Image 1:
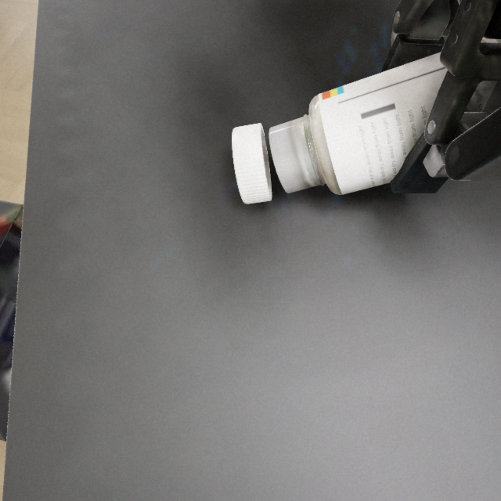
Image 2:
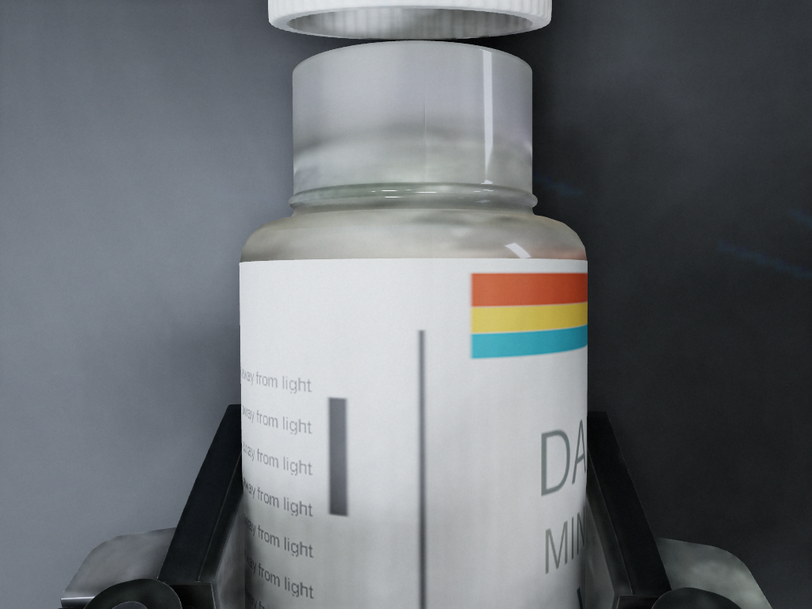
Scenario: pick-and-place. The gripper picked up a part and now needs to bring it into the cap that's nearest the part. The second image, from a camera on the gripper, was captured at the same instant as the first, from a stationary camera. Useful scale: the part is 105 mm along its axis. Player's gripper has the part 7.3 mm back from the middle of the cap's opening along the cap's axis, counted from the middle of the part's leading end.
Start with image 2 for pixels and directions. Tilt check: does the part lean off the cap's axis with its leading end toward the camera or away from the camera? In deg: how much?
12° away
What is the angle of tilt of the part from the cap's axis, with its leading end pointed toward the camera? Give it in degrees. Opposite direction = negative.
-12
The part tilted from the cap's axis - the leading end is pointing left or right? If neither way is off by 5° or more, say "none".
none
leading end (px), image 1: (280, 160)
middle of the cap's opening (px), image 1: (266, 162)
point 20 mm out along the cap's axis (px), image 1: (304, 156)
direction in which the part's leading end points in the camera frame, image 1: [-0.92, 0.21, 0.32]
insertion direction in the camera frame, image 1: [-0.98, 0.12, 0.14]
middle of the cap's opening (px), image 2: (409, 26)
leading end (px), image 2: (412, 79)
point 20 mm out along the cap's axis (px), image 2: (409, 167)
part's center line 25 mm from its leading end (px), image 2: (413, 249)
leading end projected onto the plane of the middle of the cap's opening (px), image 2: (412, 26)
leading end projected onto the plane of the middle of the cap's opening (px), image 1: (266, 162)
